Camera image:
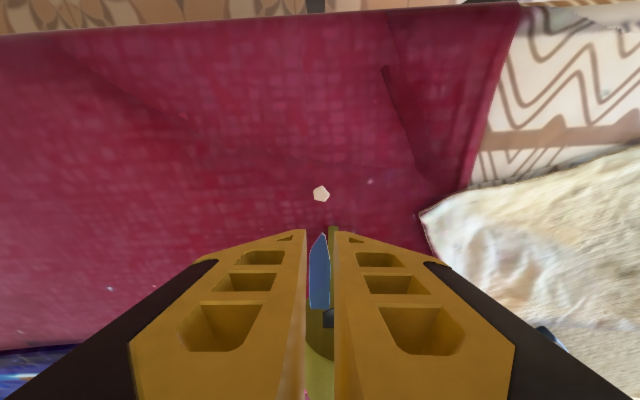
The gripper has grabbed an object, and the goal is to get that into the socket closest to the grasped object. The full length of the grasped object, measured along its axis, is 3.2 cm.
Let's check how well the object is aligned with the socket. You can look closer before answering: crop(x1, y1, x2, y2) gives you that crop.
crop(280, 230, 390, 340)
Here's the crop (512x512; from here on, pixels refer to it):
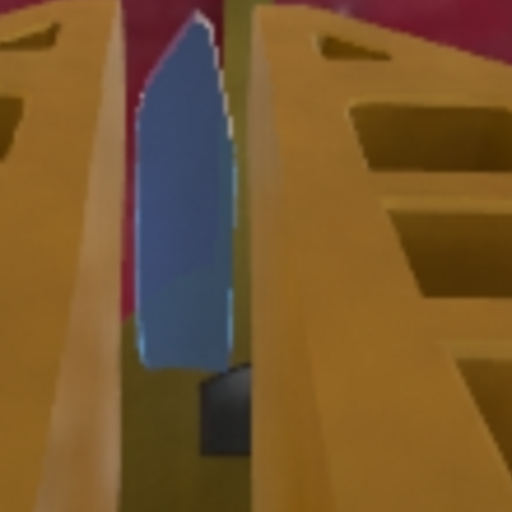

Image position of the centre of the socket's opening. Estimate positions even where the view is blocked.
[278, 406]

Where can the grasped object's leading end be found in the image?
[185, 361]

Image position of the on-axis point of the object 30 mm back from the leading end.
[188, 35]

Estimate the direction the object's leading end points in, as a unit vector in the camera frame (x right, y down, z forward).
[-0.01, 0.98, 0.18]

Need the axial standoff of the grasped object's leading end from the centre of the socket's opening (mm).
5.5 mm

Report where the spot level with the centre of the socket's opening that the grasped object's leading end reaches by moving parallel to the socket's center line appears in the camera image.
[185, 401]

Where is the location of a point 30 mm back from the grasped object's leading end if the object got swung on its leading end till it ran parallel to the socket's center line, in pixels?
[185, 95]

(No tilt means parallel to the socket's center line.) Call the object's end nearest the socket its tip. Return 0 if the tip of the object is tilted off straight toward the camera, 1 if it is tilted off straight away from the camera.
0

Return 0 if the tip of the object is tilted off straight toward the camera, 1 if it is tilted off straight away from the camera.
0

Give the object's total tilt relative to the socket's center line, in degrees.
17°
